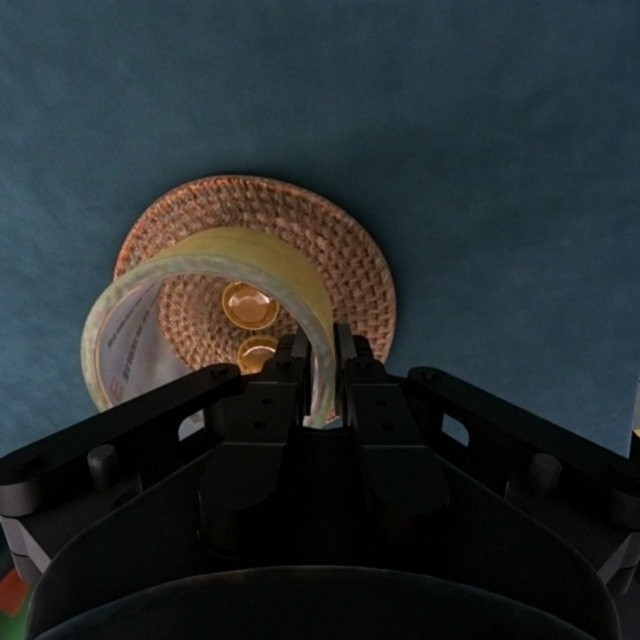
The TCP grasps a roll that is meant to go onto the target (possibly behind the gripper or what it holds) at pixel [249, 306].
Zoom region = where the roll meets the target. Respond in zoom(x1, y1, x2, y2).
zoom(90, 170, 410, 490)
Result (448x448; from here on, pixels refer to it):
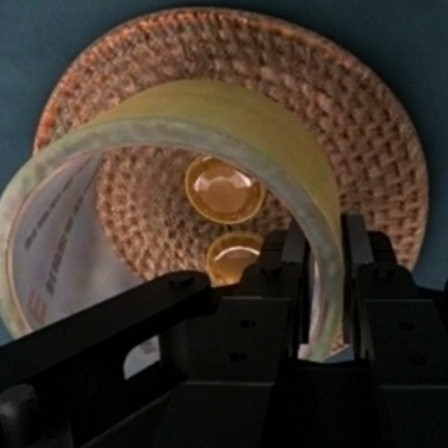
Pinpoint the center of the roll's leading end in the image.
(209, 211)
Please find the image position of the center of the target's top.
(222, 191)
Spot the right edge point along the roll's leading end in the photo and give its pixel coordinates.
(339, 212)
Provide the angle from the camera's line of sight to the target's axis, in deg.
28 degrees
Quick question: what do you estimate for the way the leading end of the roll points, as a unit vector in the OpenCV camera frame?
[0.00, -0.39, 0.92]
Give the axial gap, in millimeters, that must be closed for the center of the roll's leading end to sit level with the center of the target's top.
17.1 mm
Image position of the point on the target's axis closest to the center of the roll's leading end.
(210, 211)
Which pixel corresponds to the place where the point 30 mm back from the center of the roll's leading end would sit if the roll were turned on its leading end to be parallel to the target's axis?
(181, 255)
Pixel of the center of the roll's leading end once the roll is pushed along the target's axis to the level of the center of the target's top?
(222, 191)
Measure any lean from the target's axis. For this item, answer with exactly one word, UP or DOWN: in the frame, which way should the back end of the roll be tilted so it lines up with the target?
DOWN
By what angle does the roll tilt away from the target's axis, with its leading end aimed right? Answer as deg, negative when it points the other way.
-4
